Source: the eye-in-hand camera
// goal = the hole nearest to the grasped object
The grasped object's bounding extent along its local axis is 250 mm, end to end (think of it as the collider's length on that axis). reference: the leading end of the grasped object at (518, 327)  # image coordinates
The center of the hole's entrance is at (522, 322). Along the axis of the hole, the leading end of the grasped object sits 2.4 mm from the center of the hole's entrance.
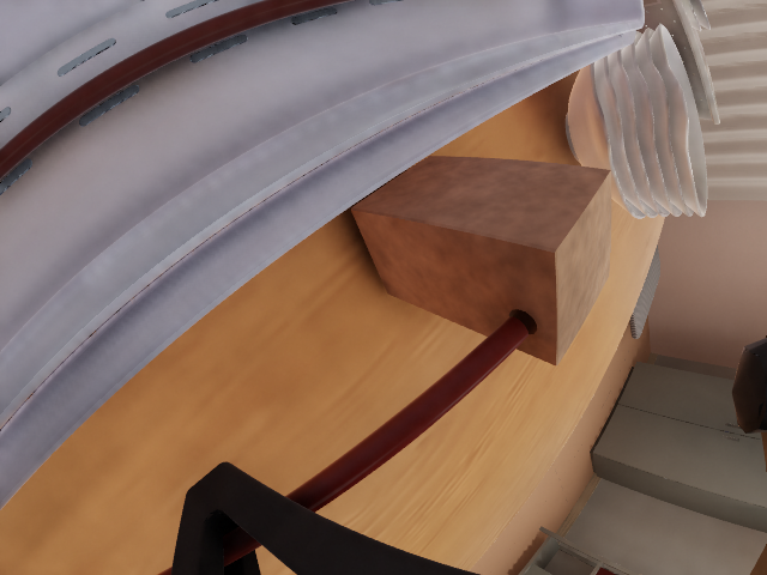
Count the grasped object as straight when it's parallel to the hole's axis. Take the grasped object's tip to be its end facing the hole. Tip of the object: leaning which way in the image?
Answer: Right

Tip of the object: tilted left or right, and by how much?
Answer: Right by 8°

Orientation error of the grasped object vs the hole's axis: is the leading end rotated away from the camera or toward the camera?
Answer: toward

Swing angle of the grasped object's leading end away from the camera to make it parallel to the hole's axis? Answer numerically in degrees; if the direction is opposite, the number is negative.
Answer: 5

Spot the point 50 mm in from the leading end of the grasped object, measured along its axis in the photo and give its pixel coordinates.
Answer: (344, 473)

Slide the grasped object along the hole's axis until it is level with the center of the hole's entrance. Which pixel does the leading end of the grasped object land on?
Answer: (523, 321)

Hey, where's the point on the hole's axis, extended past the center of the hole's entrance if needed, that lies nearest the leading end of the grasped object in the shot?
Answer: (517, 328)

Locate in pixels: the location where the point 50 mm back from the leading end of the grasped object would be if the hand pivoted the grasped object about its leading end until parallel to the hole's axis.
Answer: (365, 498)

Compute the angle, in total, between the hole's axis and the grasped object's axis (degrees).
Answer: 9°
